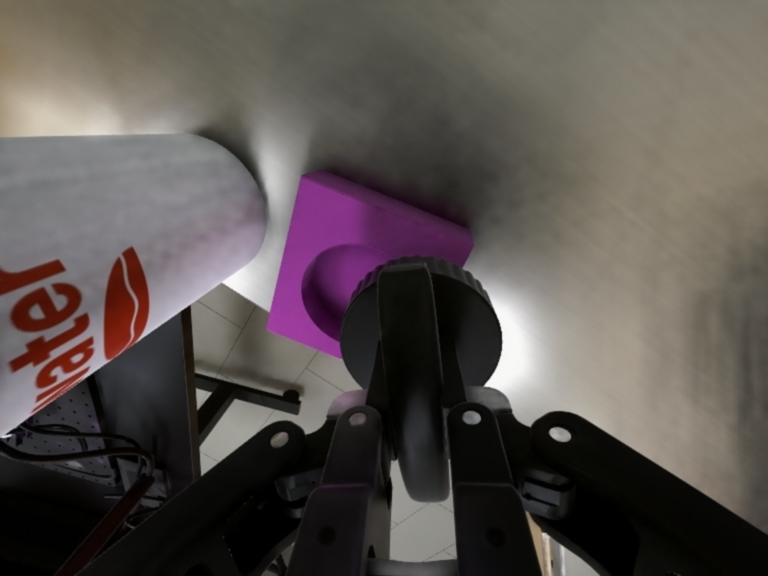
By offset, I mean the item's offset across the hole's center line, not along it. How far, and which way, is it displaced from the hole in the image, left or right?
34.8 mm right
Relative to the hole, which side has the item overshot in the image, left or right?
Right
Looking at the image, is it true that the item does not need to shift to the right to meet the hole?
Yes
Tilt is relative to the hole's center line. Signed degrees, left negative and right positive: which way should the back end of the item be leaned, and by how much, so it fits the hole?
-3°
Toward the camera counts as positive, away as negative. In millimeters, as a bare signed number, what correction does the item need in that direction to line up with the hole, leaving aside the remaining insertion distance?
-18.1
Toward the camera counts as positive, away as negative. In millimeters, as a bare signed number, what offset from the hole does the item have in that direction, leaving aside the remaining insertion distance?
18.1
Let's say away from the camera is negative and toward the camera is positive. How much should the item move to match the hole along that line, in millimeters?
-18.1 mm
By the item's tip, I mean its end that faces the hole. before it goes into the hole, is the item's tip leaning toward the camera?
no
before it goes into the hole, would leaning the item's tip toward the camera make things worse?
no
